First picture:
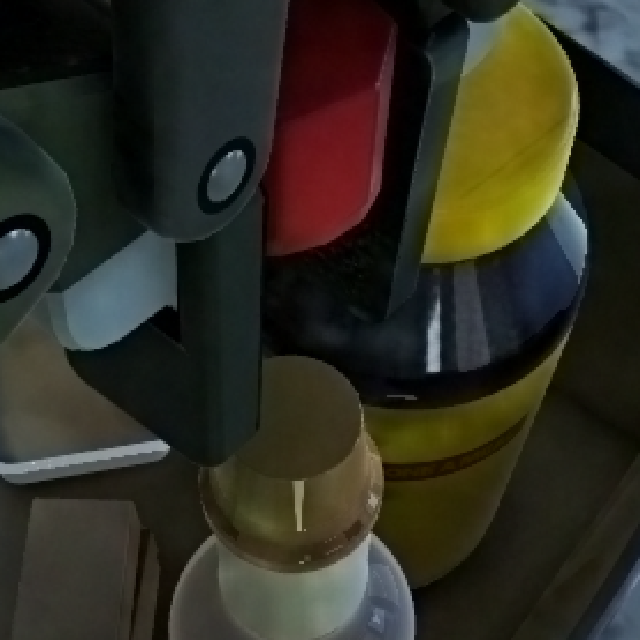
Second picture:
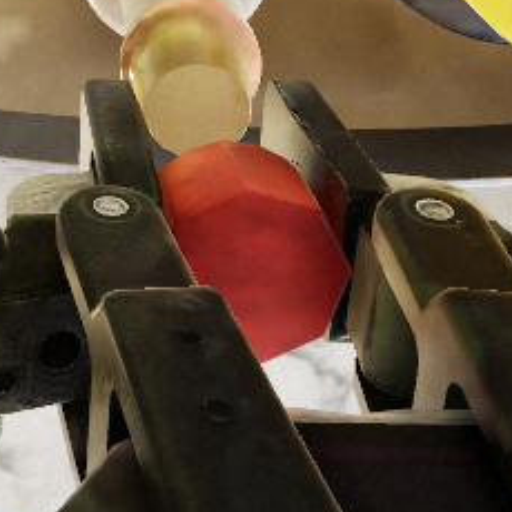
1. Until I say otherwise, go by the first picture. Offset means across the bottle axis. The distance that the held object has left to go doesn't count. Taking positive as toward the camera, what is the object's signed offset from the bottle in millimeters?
-4 mm
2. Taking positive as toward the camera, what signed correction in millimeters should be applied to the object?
+4 mm
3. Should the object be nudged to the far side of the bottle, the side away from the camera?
No
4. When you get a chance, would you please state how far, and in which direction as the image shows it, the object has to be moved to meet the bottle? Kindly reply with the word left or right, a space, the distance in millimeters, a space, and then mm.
right 3 mm
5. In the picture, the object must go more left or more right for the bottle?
More right
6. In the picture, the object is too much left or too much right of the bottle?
Too much left
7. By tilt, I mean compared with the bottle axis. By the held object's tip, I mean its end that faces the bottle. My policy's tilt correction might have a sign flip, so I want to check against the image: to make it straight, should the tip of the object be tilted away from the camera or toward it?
The tip should be tilted away from the camera.
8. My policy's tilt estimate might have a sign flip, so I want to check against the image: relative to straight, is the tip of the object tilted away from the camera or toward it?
The tip is tilted toward the camera.
